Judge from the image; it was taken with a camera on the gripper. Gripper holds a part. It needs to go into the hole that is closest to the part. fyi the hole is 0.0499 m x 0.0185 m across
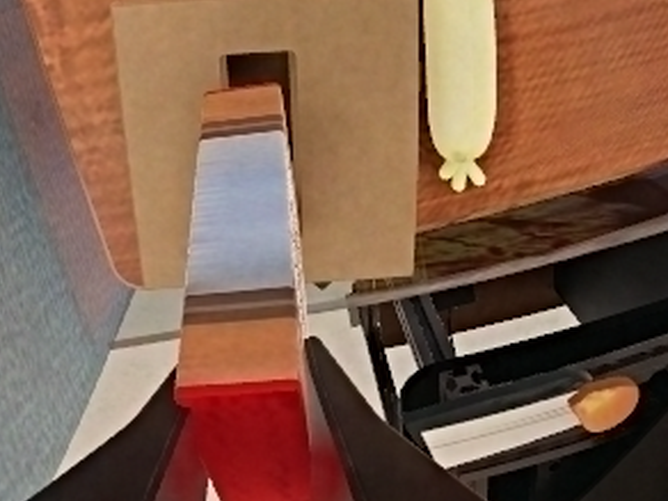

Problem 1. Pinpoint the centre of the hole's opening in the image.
(262, 151)

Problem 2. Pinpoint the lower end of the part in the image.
(256, 171)

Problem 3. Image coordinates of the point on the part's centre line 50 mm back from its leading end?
(258, 346)

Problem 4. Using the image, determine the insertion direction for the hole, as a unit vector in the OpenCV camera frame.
[0.06, -0.30, 0.95]

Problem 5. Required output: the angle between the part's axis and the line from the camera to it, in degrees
39°

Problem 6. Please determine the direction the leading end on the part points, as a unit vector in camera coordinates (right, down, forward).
[0.04, -0.59, 0.81]

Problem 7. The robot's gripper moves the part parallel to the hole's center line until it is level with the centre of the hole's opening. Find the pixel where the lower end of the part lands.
(256, 158)

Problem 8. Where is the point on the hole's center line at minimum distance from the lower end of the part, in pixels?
(263, 165)

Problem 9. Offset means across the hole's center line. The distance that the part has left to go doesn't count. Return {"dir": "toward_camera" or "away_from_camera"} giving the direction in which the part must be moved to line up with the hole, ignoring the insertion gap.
{"dir": "toward_camera"}

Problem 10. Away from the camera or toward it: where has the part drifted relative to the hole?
Away from it

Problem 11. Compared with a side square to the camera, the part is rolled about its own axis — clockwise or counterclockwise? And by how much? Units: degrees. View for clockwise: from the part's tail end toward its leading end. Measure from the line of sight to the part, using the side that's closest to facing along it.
Counterclockwise, 7°

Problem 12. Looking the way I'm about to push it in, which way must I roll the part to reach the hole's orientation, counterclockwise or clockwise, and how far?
Clockwise, 5°.

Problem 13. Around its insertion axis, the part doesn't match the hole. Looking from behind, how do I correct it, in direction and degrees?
Clockwise by 5°

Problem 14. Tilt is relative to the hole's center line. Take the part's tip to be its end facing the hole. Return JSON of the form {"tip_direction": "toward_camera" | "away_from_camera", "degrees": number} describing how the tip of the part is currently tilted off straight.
{"tip_direction": "toward_camera", "degrees": 19}

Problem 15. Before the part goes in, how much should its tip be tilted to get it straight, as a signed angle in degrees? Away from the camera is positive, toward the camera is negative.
+19°

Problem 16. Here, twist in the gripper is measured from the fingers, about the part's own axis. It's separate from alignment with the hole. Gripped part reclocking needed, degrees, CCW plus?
-7°

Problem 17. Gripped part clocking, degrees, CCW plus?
+7°
